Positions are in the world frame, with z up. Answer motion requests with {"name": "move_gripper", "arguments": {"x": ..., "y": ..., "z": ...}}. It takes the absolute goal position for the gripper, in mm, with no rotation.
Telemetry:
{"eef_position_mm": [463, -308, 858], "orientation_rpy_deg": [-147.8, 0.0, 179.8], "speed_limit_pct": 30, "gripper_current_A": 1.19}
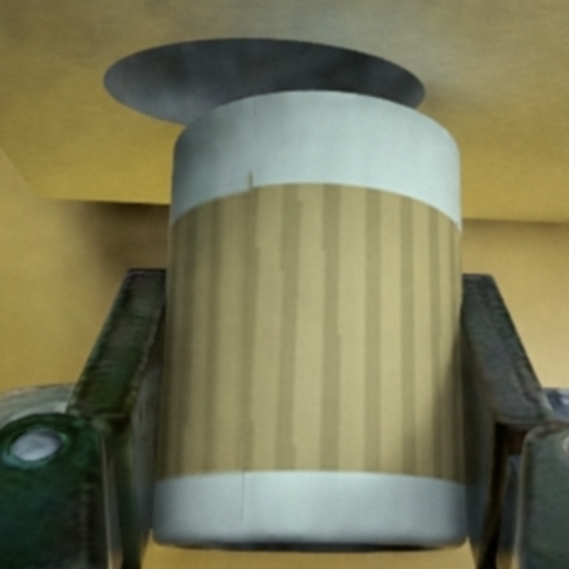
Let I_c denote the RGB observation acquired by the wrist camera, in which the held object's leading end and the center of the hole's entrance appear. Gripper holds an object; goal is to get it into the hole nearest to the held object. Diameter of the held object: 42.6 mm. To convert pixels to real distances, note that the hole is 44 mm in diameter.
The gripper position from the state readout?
[463, -308, 858]
